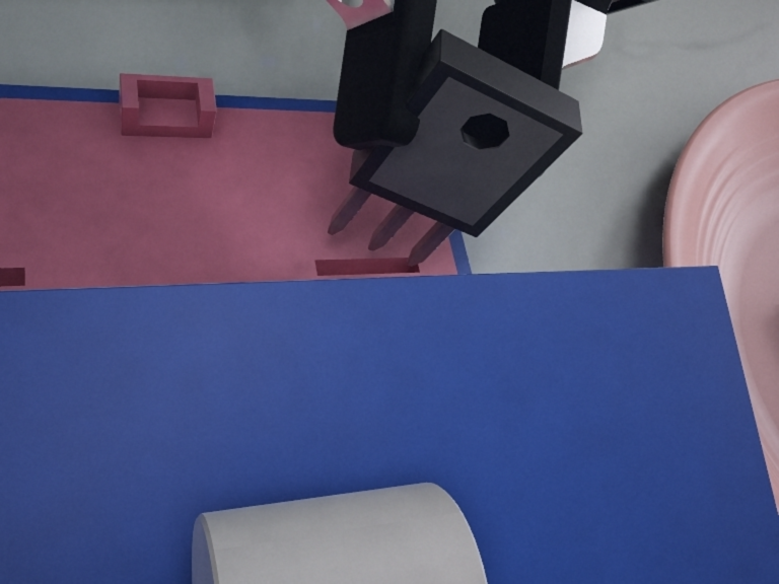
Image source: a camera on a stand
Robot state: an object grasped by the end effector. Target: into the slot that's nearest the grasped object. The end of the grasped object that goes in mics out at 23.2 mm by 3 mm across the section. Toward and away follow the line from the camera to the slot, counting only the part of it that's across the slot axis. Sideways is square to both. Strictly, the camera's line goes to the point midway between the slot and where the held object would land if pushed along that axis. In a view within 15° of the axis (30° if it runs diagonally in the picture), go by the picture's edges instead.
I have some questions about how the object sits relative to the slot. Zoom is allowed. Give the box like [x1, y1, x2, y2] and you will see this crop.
[210, 0, 580, 370]
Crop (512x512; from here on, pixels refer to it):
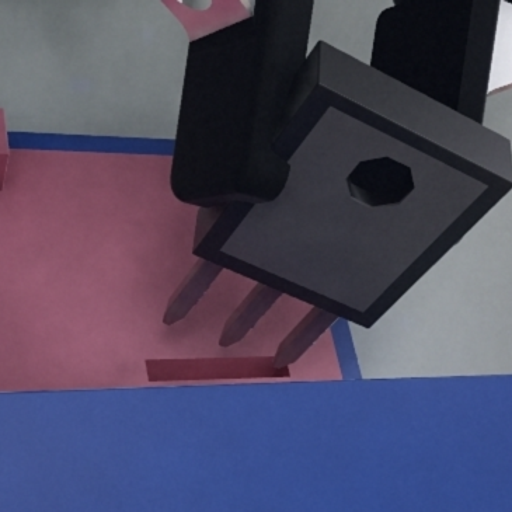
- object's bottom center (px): (221, 344)
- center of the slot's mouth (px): (219, 368)
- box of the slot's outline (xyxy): [144, 355, 291, 382]
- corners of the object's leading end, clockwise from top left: (162, 315), (280, 362), (279, 371), (160, 324)
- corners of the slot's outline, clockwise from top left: (144, 359), (286, 355), (291, 377), (148, 382)
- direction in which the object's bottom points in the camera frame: [-0.48, 0.50, 0.72]
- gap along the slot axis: 5 mm
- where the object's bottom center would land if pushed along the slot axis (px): (212, 360)

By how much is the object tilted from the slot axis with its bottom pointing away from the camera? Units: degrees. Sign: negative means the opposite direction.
-11

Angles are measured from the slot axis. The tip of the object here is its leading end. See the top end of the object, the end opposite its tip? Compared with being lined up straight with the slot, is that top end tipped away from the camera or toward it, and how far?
Away from the camera, 11 degrees.

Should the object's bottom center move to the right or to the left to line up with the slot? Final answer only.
right

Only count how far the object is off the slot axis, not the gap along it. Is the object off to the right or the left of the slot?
It's off to the left.

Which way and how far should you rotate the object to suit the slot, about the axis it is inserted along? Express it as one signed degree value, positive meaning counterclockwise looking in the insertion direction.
+18°

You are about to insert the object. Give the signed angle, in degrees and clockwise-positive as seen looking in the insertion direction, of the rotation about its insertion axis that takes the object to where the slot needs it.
-18°

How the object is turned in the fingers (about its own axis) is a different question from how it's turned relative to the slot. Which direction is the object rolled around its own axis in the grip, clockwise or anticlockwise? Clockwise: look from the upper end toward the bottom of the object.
clockwise

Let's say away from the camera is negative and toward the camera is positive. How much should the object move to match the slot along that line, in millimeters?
+1 mm

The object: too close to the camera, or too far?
Too far

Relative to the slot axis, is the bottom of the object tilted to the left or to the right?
left

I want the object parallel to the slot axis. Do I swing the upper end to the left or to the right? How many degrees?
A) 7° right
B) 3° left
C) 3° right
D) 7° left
D
